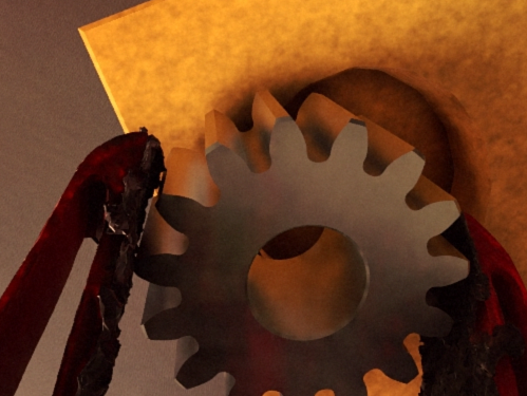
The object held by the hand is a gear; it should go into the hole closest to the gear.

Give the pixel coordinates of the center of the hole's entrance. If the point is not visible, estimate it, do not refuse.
(372, 194)
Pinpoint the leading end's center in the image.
(281, 216)
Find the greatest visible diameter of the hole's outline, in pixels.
253
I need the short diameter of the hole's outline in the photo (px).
237
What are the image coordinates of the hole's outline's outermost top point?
(376, 64)
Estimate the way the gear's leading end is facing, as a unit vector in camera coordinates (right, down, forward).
[-0.12, -0.27, 0.96]
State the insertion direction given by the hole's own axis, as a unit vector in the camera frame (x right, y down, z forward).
[-0.14, -0.18, 0.97]
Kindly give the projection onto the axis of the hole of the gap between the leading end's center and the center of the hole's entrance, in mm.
4
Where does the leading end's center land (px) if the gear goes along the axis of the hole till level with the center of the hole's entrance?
(278, 211)
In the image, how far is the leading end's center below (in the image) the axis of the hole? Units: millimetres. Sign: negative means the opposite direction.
+2
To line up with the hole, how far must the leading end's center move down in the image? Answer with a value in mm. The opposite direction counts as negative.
-2
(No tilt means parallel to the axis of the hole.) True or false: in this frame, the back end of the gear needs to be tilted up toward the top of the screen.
True
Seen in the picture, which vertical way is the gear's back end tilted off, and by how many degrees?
Down, 6°
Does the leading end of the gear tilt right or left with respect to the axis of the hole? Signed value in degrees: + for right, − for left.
+1
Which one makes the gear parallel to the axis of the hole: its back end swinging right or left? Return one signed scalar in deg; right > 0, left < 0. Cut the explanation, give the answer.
+1
